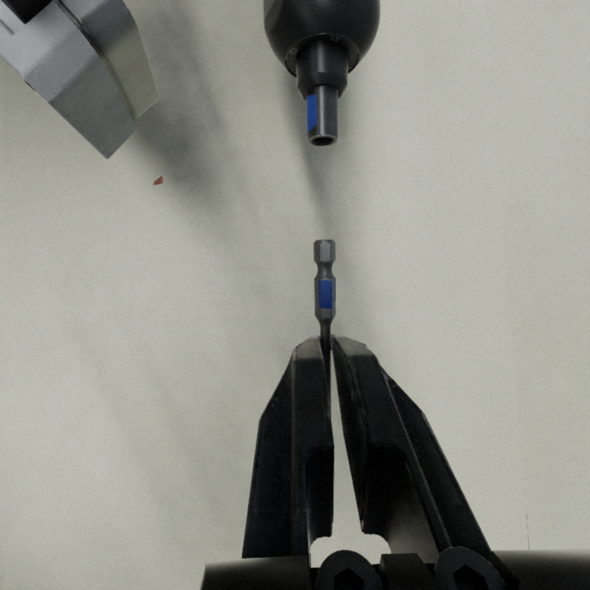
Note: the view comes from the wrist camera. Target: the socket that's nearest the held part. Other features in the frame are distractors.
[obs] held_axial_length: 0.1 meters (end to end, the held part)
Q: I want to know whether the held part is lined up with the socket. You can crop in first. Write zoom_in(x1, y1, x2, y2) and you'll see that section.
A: zoom_in(180, 40, 440, 300)
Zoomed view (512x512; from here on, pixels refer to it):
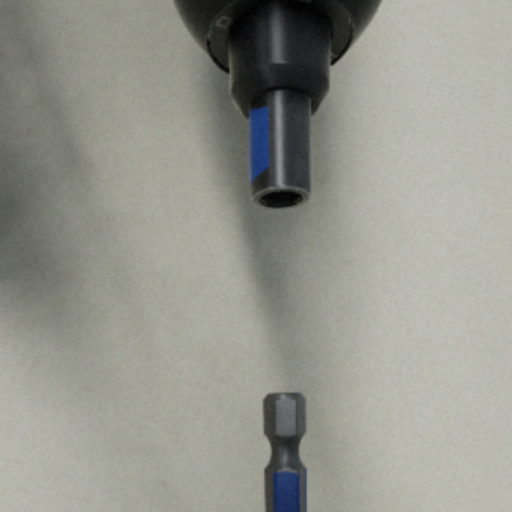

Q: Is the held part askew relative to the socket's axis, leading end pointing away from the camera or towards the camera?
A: Towards

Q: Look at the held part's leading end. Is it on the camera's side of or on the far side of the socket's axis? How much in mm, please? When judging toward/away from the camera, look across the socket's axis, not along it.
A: 6.1 mm to the camera's side

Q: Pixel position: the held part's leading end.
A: (284, 392)

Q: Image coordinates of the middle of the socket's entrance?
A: (280, 199)

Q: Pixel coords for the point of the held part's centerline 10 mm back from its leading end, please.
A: (285, 452)

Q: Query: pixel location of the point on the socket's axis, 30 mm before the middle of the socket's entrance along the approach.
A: (282, 380)

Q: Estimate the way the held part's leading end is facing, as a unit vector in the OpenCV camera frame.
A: [-0.03, -0.98, -0.20]

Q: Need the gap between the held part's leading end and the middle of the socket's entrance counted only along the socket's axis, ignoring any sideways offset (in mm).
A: 32.5

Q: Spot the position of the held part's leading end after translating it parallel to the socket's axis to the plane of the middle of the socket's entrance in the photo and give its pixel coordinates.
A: (282, 185)

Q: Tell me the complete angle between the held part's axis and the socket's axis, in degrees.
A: 4
